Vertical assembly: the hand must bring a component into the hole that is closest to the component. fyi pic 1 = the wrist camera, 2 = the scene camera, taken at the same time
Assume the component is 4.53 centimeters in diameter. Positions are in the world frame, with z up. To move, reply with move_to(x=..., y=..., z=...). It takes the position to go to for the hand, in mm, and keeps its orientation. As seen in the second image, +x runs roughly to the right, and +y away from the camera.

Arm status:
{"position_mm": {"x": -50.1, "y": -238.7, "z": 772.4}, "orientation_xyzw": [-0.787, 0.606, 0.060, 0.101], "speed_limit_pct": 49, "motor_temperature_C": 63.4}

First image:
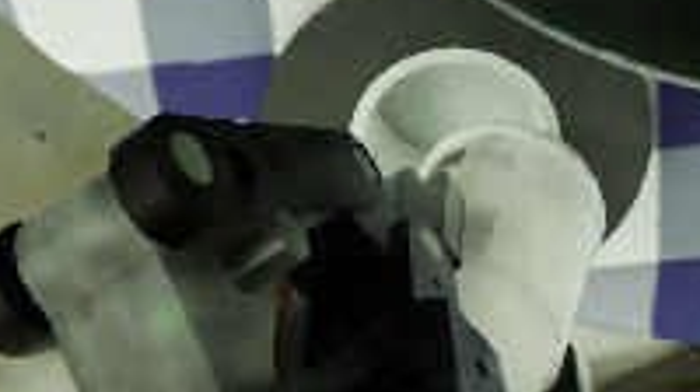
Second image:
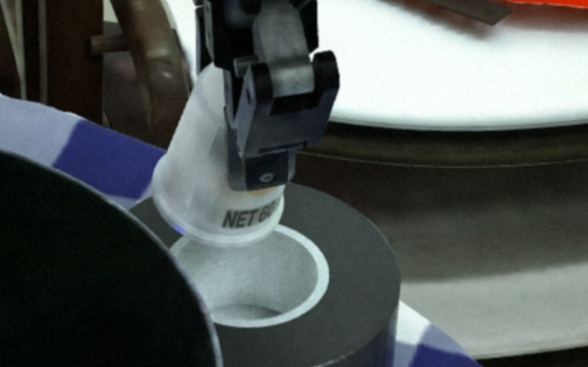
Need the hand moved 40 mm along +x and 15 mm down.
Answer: move_to(x=-10.1, y=-238.7, z=757.4)
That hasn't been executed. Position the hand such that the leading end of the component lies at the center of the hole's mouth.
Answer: move_to(x=-39.1, y=-243.6, z=744.2)
